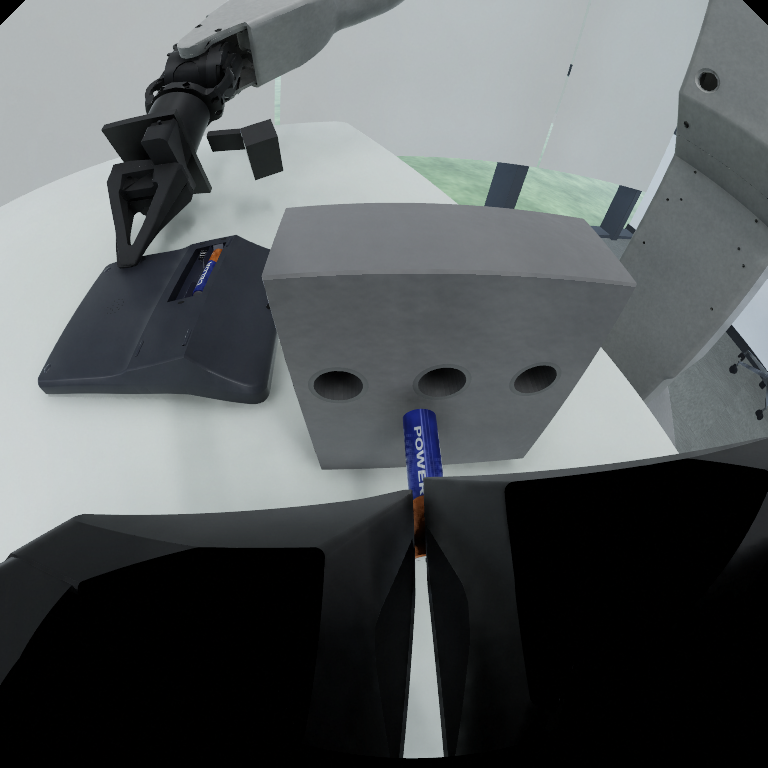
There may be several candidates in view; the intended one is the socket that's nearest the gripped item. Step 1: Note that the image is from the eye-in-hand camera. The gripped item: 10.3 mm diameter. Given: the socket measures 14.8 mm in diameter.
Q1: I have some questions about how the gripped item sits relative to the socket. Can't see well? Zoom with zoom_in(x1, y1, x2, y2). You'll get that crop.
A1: zoom_in(340, 350, 540, 550)
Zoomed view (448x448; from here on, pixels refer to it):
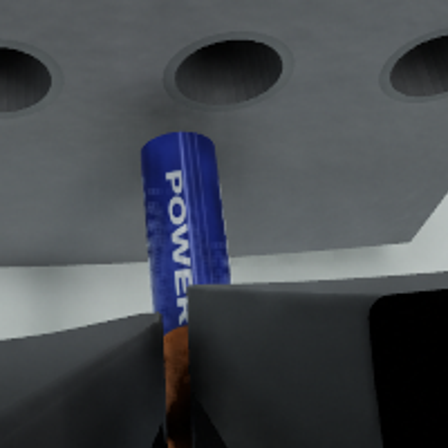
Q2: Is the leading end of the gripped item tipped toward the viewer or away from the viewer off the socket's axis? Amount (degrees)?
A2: 1 degree away
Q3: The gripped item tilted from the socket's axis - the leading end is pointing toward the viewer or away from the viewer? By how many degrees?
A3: 1 degree away
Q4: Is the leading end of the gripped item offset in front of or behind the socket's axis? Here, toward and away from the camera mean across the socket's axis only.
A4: behind
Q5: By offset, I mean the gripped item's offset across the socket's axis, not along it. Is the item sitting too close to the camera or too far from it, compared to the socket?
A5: Too far
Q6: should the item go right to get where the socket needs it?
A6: yes
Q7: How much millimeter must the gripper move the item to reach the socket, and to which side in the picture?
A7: 8 mm to the right
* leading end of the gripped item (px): (177, 147)
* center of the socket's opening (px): (229, 74)
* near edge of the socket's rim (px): (225, 40)
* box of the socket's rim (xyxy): [174, 39, 282, 105]
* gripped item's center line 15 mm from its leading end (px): (187, 246)
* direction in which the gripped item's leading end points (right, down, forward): [-0.04, -0.80, 0.60]
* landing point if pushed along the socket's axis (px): (172, 109)
